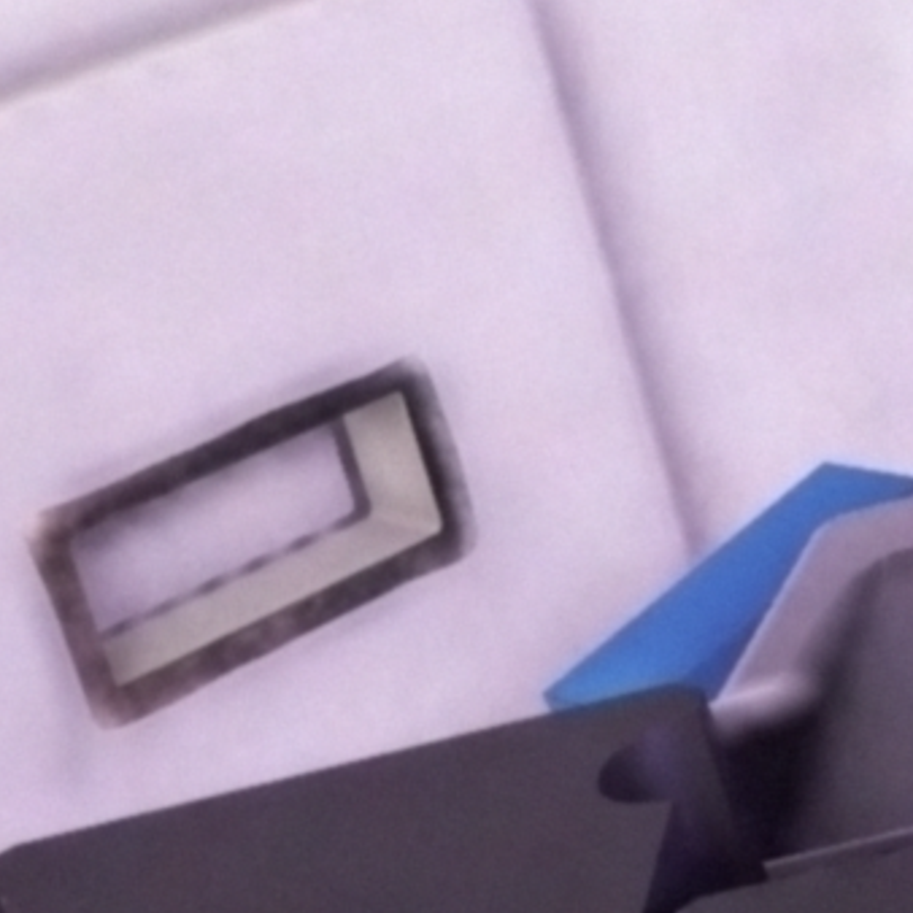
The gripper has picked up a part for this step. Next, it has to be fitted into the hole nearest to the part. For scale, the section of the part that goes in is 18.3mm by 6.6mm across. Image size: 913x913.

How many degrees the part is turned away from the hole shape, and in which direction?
11° counterclockwise
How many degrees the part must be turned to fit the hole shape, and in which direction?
11° clockwise
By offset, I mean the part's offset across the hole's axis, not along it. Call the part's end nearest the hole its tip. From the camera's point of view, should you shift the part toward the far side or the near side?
The near side
